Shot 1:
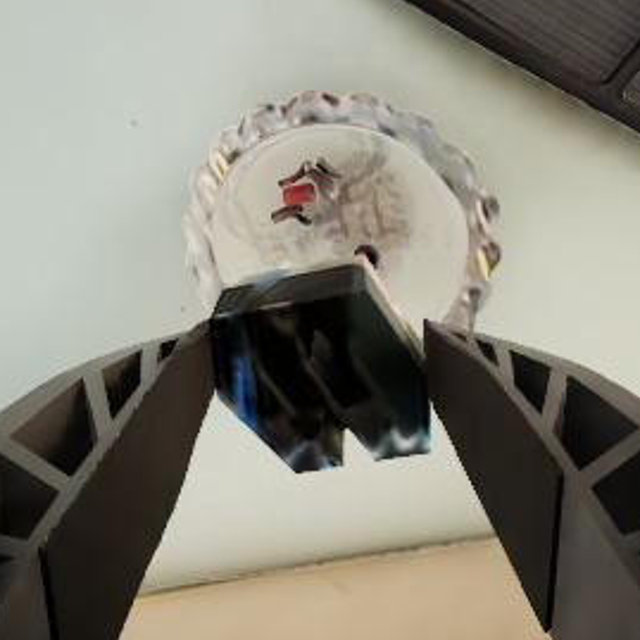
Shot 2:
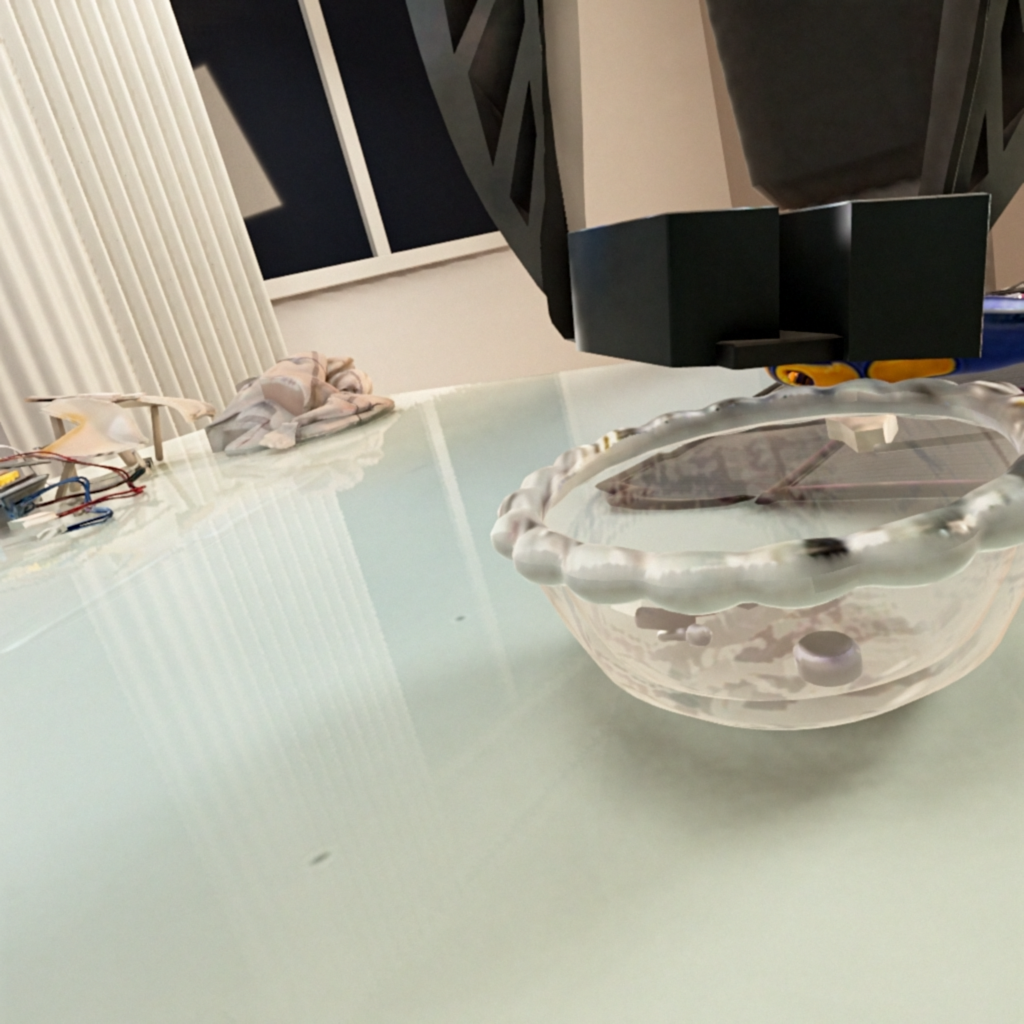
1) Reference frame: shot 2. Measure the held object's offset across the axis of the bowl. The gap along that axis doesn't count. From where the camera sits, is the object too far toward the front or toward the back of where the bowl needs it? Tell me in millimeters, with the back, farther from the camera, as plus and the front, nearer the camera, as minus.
-13.4 mm

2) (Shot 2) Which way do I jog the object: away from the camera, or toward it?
away

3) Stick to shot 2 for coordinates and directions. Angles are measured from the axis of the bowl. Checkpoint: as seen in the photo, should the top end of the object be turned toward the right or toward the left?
left

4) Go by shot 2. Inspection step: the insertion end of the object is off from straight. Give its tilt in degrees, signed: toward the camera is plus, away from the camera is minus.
3°

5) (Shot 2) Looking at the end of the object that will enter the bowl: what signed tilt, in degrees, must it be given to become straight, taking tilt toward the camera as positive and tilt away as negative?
-3°

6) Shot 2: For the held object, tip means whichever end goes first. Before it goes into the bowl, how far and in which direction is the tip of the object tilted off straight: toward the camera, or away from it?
3° toward the camera
